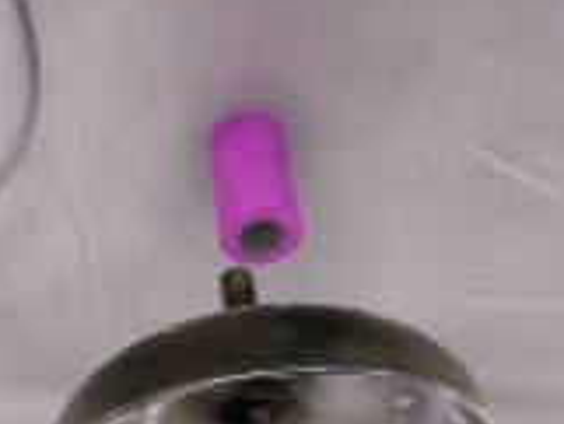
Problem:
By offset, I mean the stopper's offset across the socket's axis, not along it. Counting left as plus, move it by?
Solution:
-6 mm

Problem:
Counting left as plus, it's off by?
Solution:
6 mm

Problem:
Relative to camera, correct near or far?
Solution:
Far

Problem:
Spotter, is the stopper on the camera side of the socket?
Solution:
Yes

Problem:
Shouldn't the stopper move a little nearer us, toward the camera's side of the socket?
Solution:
No
